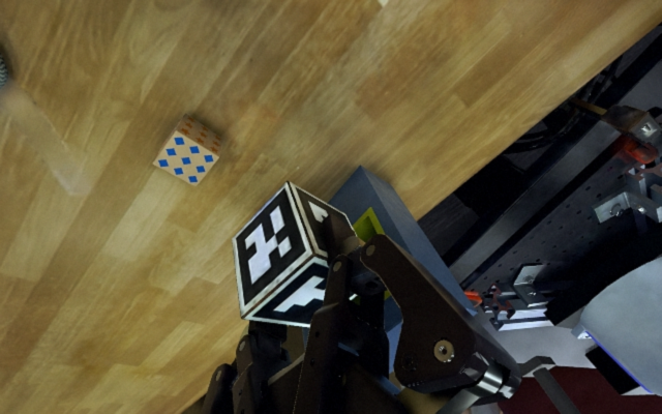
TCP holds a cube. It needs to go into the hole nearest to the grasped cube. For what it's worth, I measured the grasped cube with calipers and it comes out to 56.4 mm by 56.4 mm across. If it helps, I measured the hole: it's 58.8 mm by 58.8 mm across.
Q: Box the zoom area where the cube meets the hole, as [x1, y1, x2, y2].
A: [230, 170, 470, 410]
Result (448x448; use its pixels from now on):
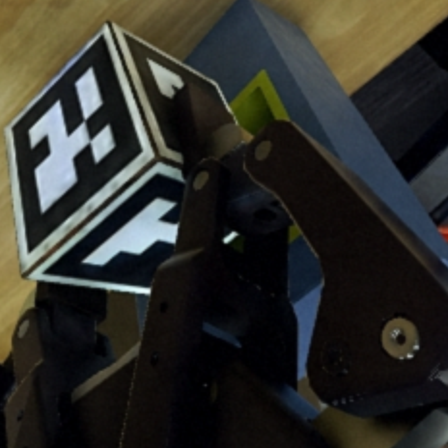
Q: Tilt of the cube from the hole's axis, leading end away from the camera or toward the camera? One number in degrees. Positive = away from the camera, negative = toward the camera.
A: +11.9
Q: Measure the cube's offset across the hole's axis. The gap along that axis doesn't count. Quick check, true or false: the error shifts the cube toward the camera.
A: False
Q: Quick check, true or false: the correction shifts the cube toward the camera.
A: True
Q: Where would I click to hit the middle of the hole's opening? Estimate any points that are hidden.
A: [231, 187]
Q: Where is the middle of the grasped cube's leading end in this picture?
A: [189, 183]
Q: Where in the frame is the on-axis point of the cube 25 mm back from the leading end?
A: [141, 166]
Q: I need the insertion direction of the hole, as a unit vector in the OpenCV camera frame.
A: [0.77, 0.39, 0.51]
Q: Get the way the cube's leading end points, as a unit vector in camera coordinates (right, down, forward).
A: [0.64, 0.37, 0.67]
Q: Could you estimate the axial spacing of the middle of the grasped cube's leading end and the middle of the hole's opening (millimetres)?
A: 16.0
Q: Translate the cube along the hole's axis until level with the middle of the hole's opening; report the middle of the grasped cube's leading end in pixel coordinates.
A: [221, 195]
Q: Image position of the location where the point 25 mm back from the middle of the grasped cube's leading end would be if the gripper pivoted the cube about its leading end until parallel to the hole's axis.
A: [133, 162]
